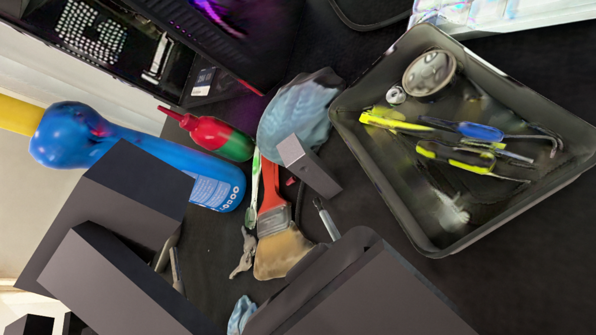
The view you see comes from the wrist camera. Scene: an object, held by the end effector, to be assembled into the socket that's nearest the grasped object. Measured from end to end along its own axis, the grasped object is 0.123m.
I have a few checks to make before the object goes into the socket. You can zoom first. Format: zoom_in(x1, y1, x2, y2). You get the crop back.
zoom_in(270, 130, 370, 230)
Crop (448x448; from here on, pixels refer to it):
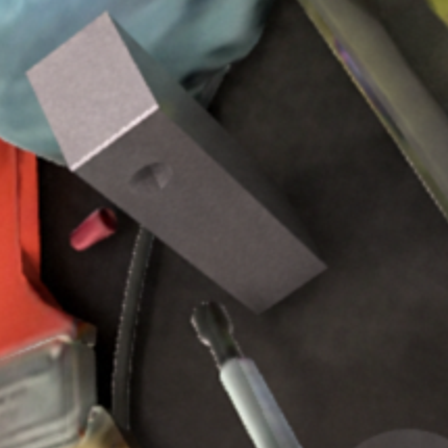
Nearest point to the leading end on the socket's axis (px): (203, 282)
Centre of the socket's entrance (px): (150, 179)
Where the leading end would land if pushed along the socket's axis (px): (154, 210)
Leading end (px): (206, 312)
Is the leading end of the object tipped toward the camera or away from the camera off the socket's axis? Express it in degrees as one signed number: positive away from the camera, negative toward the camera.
11
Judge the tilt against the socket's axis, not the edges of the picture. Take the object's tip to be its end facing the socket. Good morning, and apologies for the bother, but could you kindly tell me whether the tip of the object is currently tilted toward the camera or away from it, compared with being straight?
Away
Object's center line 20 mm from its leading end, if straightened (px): (253, 404)
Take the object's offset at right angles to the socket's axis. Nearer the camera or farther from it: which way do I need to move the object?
Nearer the camera.
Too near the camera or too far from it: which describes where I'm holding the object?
Too far from it.
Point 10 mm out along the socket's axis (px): (170, 218)
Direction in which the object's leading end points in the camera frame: [-0.31, -0.58, 0.75]
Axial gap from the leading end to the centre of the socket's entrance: 25 mm
